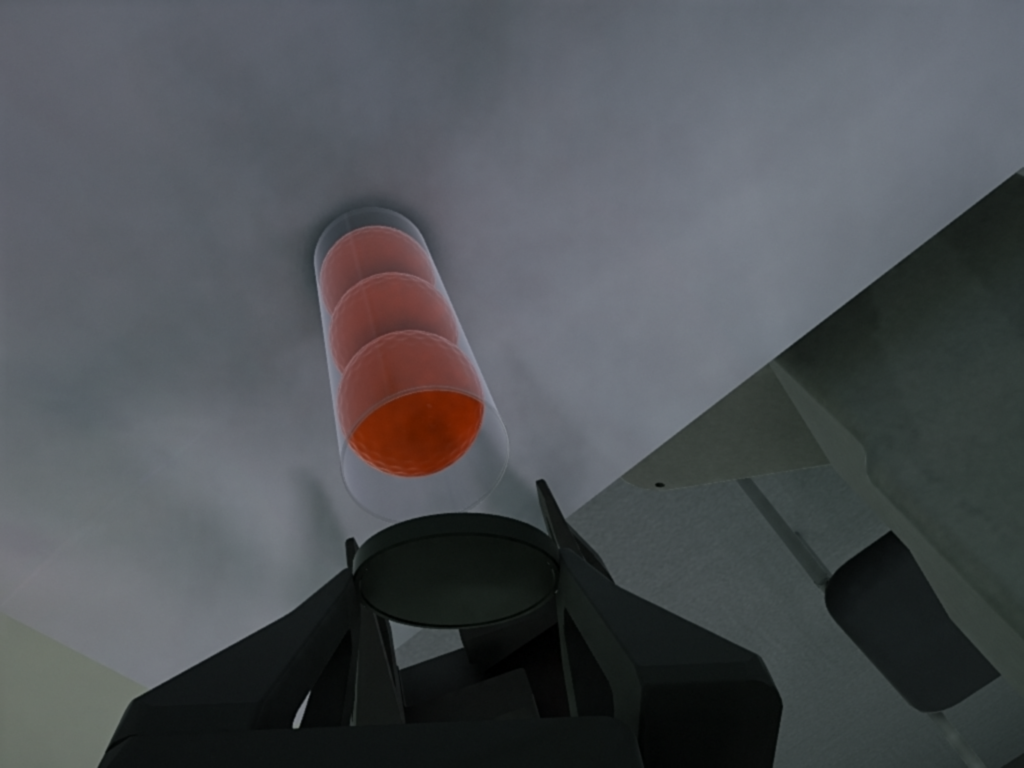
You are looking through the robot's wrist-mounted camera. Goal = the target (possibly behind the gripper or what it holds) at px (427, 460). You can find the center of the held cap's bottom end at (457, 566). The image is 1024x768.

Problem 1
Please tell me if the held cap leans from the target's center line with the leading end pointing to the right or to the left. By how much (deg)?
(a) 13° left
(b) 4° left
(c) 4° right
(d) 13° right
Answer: d
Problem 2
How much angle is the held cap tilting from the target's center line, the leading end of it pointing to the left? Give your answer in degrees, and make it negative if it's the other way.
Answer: -13
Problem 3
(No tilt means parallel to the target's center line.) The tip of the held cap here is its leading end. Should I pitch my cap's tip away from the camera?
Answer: Yes.
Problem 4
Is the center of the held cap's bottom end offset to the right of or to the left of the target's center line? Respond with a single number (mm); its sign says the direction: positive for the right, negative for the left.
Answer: 0
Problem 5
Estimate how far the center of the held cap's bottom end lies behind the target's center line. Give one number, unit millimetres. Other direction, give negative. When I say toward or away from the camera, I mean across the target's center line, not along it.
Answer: 0
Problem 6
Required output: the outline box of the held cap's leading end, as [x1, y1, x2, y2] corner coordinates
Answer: [353, 512, 559, 610]
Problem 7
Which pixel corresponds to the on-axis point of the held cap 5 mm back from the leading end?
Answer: (458, 586)
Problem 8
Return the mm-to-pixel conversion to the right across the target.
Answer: 3.7
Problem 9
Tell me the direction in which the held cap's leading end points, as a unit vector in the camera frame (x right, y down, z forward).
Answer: [-0.06, -0.77, 0.64]
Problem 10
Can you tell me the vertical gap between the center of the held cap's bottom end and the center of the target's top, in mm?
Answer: 40 mm
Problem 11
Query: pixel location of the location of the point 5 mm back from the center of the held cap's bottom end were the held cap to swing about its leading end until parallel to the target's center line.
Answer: (461, 581)
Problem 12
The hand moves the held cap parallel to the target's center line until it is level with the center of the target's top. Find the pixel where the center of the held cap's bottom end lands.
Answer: (428, 461)
